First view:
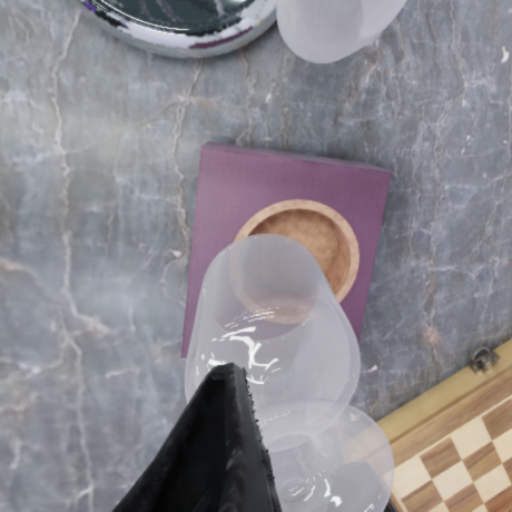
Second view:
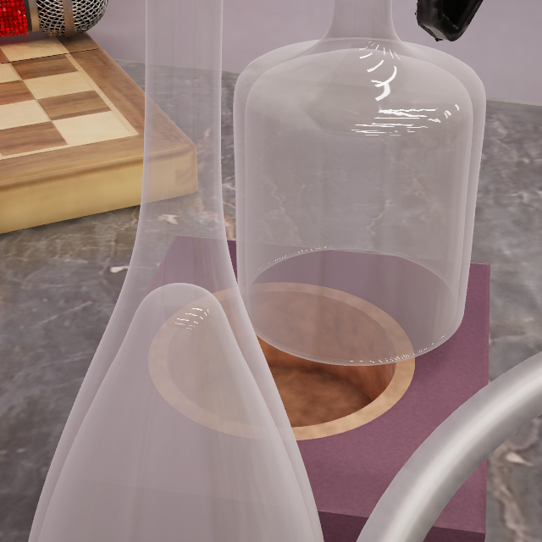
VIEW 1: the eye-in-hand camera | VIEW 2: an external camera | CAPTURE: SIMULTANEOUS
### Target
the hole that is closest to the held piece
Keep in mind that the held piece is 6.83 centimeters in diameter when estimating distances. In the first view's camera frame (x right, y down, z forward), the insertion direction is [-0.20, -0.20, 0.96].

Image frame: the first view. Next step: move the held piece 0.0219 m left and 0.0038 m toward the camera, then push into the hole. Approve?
No. That move goes the wrong way. Shift the held piece 0.0219 m right and 0.0038 m toward the camera. Then push it straight in.
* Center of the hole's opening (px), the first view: [296, 263]
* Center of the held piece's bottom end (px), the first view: [264, 290]
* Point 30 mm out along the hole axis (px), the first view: [305, 286]
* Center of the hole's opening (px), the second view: [281, 353]
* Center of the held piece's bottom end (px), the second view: [350, 301]
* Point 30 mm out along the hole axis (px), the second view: [282, 268]
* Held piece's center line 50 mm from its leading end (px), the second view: [356, 149]
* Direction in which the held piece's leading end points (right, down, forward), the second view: [0.00, 0.86, 0.51]
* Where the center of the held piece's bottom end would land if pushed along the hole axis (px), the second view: [348, 338]
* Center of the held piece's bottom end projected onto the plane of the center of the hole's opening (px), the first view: [262, 279]
